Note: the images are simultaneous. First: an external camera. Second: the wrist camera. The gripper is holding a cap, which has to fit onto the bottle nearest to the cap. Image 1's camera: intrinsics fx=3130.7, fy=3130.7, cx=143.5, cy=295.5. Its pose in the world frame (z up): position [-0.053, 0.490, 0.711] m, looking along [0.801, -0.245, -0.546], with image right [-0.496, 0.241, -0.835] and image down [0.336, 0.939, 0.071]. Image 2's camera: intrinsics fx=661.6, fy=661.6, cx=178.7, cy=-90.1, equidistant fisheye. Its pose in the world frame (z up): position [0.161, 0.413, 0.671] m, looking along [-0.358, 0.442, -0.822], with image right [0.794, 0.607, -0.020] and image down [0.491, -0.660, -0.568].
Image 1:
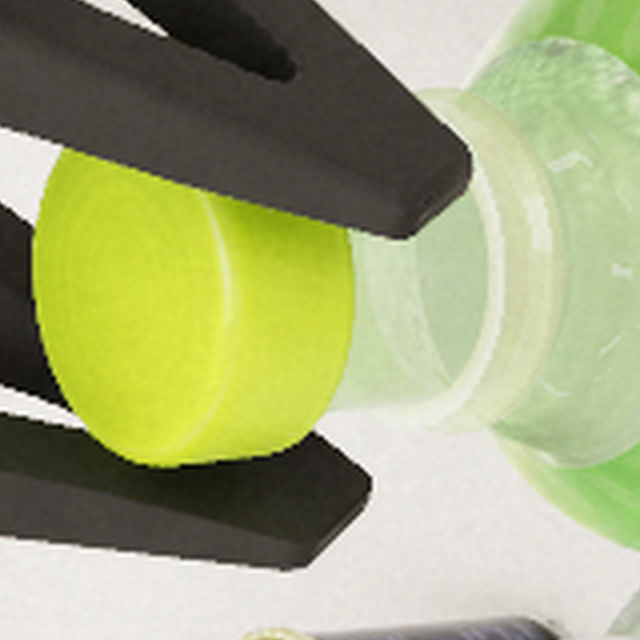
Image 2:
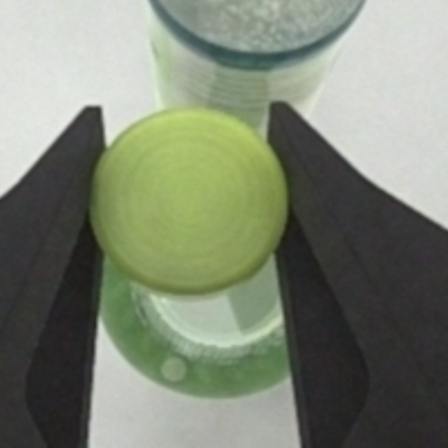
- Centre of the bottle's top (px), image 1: [305, 270]
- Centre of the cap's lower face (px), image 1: [241, 274]
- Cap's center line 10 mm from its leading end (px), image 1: [142, 285]
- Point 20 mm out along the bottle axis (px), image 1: [116, 285]
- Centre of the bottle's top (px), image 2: [225, 269]
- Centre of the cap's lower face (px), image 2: [188, 211]
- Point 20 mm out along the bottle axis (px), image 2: [231, 262]
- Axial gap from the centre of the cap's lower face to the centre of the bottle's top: 15 mm
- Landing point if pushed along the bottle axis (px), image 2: [189, 223]
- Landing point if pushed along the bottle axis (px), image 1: [381, 262]
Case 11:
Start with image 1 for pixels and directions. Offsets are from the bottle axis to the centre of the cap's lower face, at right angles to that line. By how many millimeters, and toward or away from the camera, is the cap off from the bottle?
11 mm toward the camera.
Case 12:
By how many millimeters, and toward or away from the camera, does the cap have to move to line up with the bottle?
11 mm away from the camera.
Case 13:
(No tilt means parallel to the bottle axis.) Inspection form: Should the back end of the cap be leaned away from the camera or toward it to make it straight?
The back end should be leaned 2° away from the camera.
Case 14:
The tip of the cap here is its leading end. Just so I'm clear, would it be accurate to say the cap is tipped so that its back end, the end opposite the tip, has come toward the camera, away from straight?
Yes
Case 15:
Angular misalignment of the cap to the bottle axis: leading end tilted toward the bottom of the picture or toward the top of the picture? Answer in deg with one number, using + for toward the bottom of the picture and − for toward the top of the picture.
-1
